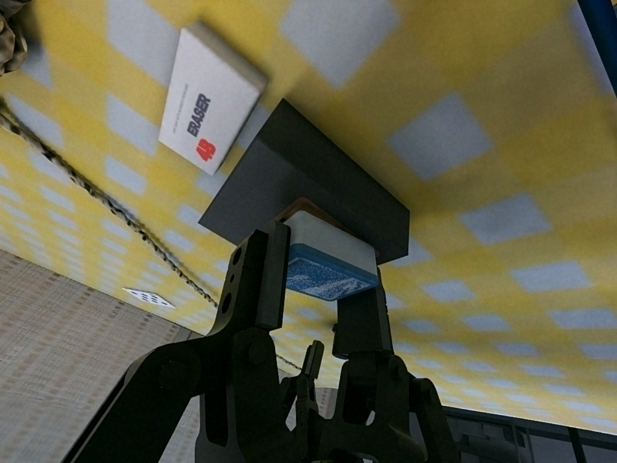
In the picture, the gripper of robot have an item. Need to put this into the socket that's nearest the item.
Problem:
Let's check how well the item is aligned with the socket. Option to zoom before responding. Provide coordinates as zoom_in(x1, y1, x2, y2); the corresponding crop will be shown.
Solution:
zoom_in(230, 140, 420, 330)
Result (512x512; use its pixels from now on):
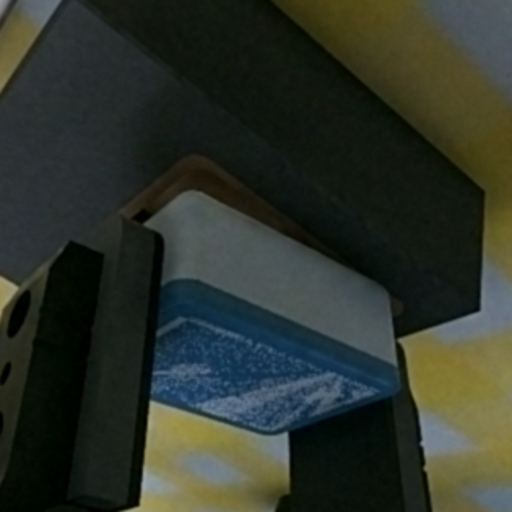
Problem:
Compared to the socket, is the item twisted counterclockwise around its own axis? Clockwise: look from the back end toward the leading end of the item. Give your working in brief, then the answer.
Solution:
Across its leading end, its midline runs from [129, 227] to [325, 316]
Matched to the socket, that would run from [127, 229] to [327, 315]
So it's rolled about 2° clockwise
Answer: no
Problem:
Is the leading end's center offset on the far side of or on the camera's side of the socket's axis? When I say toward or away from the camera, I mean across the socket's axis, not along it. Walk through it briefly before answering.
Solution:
Leading end at [236, 276], socket at [244, 271]
Gap along the axis ≈ 6.1 mm
Pushed straight in, it lands at [245, 248]
Its miss has a component of 23.0 px towards the camera
Scale that way ≈ 3.32 px/mm
Offset = 23.0 / 3.32 = 6.9 mm
Answer: camera's side
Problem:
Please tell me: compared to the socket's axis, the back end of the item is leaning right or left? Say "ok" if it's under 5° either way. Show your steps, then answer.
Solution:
Leading end at [236, 276]
10 mm back along its center line: [235, 330]
If it were straight, that would be at [221, 326]
The difference has a component of 14.9 px right
At about 6.35 px/mm, that's 14.9 / 6.35 = 2.3 mm
Its back end leans asin(2.3 / 10) = 13° that way, so its leading end points left
Answer: right
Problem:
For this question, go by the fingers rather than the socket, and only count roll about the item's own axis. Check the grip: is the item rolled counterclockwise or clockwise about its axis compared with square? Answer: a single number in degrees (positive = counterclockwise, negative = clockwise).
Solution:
0
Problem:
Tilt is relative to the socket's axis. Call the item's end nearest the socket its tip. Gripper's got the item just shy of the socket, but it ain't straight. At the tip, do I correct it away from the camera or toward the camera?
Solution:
Away
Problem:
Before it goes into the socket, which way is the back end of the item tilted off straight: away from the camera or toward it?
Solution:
The back end is tilted 2° away from the camera.
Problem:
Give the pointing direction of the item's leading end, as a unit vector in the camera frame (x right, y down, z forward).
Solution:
[0.04, -0.83, 0.56]
